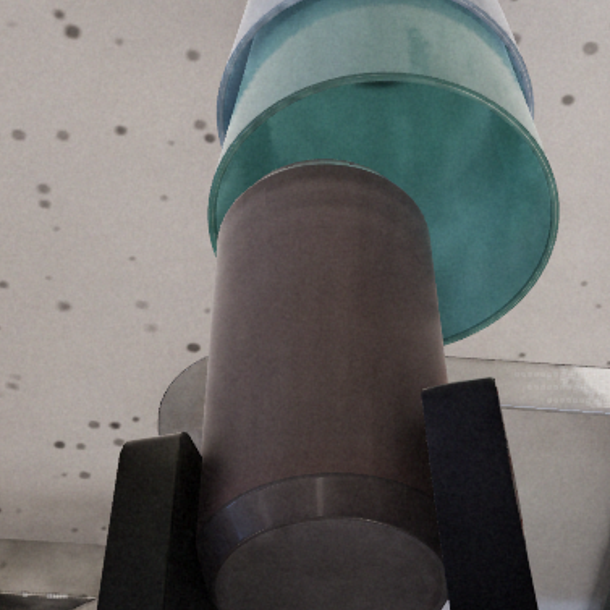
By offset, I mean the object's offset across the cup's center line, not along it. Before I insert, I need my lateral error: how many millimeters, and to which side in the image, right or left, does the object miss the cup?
8 mm, left
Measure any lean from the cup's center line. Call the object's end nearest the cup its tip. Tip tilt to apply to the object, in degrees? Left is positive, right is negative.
-2°
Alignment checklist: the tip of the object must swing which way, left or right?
right
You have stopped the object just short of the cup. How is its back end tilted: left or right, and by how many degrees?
Right, 2°
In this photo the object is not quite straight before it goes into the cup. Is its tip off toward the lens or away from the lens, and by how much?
Toward the lens, 4°
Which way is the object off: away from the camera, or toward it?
toward
